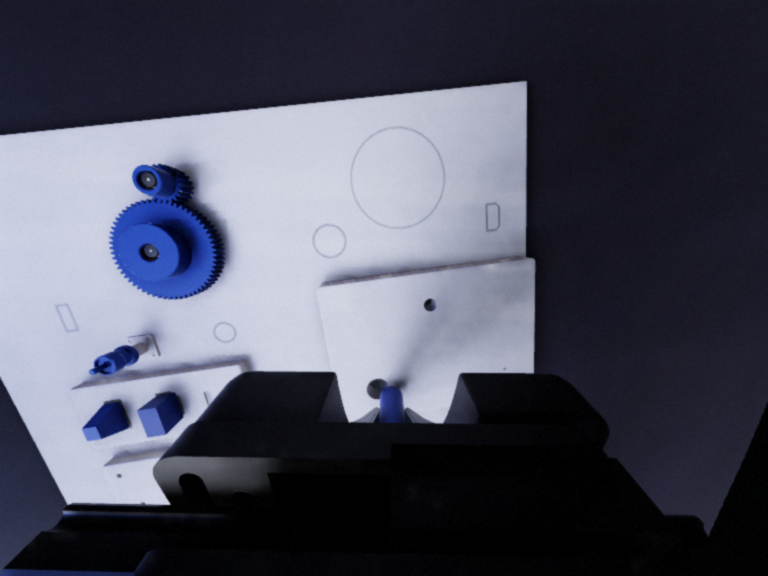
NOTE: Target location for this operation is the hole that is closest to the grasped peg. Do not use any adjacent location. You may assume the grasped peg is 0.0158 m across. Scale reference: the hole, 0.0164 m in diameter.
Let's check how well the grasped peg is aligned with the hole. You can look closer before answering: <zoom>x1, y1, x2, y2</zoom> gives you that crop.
<zoom>340, 370, 440, 470</zoom>
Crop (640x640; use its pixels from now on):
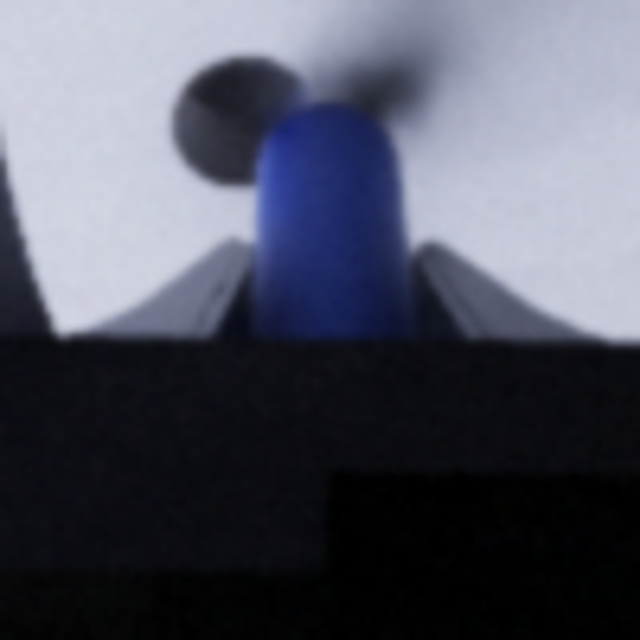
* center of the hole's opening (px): (245, 123)
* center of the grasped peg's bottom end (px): (329, 169)
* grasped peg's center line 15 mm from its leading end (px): (331, 243)
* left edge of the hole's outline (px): (172, 133)
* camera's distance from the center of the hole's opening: 19.0 cm
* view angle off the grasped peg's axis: 27°
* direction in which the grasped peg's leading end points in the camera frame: [0.02, -0.05, 1.00]
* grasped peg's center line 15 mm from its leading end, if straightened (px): (344, 265)
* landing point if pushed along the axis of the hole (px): (324, 133)
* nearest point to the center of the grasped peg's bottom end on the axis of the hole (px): (248, 159)

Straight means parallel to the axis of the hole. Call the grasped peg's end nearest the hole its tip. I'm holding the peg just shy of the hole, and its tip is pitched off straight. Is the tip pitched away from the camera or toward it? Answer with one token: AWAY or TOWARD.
AWAY

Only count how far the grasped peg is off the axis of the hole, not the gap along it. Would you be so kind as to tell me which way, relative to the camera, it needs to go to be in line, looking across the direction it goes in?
Toward the camera

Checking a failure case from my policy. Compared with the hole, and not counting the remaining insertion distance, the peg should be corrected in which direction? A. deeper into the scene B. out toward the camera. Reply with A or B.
B
